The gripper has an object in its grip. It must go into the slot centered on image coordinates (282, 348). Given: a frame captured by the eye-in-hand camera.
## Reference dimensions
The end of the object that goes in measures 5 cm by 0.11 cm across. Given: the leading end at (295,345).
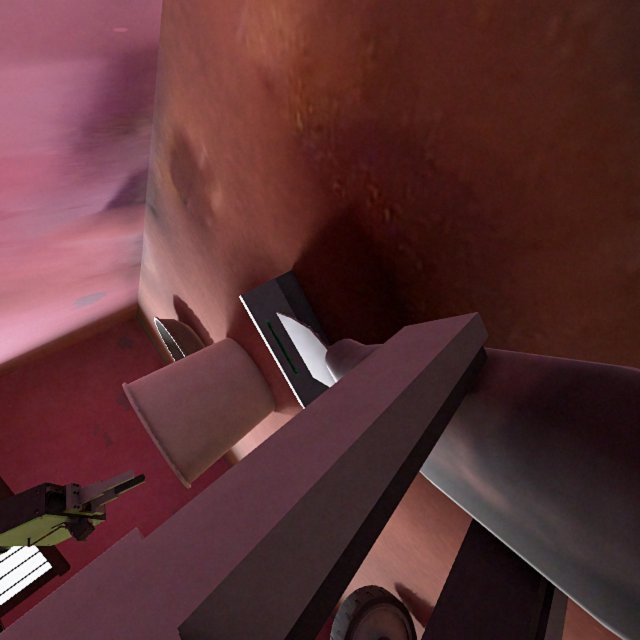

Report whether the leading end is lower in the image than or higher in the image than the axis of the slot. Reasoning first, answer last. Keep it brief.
Leading end at (295,345), slot at (282,348)
Gap along the axis ≈ 67.2 mm
Pushed straight in, it lands at (279,337)
Its miss has a component of 11.2 px up in the image
Scale that way ≈ 1.17 px/mm
Offset = 11.2 / 1.17 = 9.6 mm
=> Higher
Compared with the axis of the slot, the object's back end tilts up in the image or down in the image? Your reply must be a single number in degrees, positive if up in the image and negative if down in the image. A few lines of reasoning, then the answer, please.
Leading end at (295,345)
50 mm back along its center line: (316,355)
If it were straight, that would be at (317,356)
The difference has a component of 0.7 px up in the image
At about 2.02 px/mm, that's 0.7 / 2.02 = 0.3 mm
Its back end leans asin(0.3 / 50) = 0° that way
=> 0
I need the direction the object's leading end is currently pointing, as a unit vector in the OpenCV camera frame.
[-0.28, -0.02, 0.96]
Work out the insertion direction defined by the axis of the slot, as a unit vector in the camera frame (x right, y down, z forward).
[-0.28, -0.03, 0.96]
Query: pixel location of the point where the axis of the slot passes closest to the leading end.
(299,360)
